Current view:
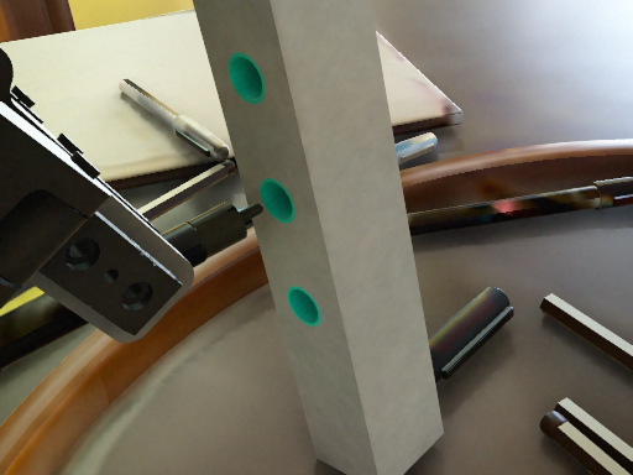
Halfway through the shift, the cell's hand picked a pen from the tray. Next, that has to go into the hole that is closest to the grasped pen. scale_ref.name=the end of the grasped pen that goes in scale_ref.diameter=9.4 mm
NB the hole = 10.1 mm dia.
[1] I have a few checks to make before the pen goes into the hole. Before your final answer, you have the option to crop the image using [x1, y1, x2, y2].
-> [180, 120, 360, 300]
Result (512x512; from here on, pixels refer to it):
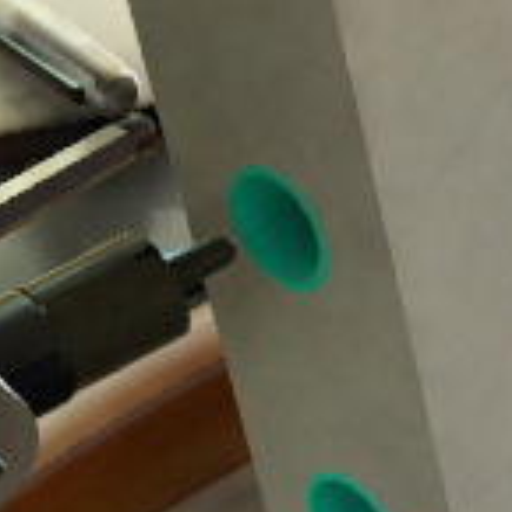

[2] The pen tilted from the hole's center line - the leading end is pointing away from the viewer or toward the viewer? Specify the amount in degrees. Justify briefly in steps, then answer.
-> Leading end at [234, 243]
10 mm back along its center line: [130, 297]
If it were straight, that would be at [144, 299]
The difference has a component of 13.7 px away from the viewer
At about 6.23 px/mm, that's 13.7 / 6.23 = 2.2 mm
Its rear end leans asin(2.2 / 10) = 13° that way, so its leading end points toward the viewer
=> Toward, 13 degrees

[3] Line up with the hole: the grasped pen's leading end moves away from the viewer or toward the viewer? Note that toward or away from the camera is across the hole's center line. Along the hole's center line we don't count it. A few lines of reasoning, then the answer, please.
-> Leading end at [234, 243], hole at [275, 229]
Gap along the axis ≈ 6.0 mm
Pushed straight in, it lands at [286, 212]
Its miss has a component of 18.2 px toward the viewer
Scale that way ≈ 6.63 px/mm
Offset = 18.2 / 6.63 = 2.7 mm
=> Away

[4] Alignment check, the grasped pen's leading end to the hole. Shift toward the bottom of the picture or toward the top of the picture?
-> Down

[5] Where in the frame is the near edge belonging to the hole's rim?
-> [305, 211]

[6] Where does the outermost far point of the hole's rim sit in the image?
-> [247, 246]

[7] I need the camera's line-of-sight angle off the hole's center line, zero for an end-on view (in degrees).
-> 57 degrees

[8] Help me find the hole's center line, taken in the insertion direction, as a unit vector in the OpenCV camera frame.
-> [0.68, -0.47, 0.56]

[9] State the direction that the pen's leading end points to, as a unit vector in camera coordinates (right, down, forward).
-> [0.81, -0.45, 0.37]

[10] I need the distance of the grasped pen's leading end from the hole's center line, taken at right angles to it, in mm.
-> 2.9 mm
